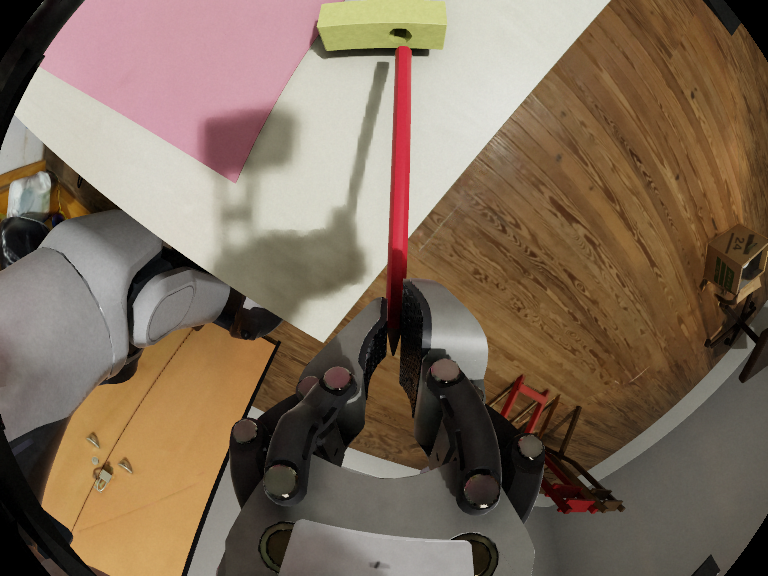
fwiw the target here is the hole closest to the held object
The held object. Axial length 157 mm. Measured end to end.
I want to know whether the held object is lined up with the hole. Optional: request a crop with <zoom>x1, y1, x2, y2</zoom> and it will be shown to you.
<zoom>360, 0, 460, 100</zoom>
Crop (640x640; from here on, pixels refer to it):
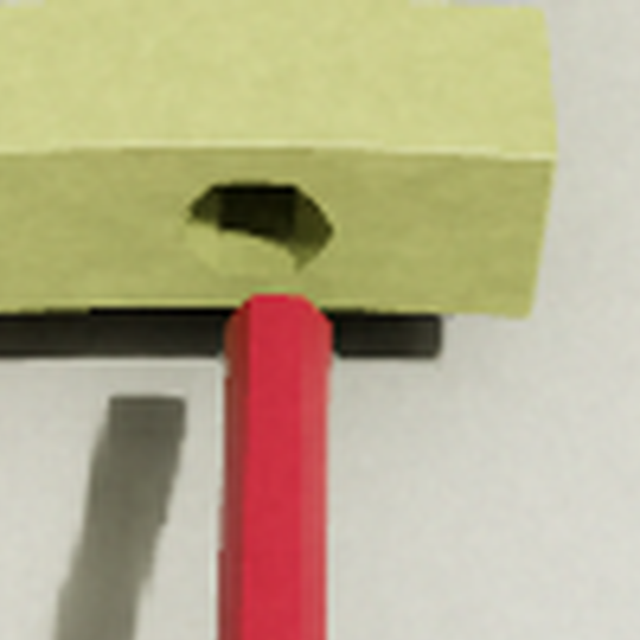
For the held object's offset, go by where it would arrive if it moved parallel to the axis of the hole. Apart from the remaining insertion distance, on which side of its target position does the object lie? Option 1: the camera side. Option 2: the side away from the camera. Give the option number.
2
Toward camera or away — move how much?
1.7 mm toward the camera.
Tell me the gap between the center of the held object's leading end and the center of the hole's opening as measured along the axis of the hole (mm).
10.2 mm
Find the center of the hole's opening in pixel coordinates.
(255, 229)
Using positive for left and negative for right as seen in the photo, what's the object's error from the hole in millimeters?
-2.1 mm
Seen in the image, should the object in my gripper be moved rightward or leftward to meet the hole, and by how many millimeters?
Leftward, 2.1 mm
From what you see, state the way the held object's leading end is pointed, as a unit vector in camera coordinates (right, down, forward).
[0.04, -1.00, -0.03]
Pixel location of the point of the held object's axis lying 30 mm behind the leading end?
(272, 592)
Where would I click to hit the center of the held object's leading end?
(278, 323)
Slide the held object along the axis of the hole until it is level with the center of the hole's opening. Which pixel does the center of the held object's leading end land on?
(279, 242)
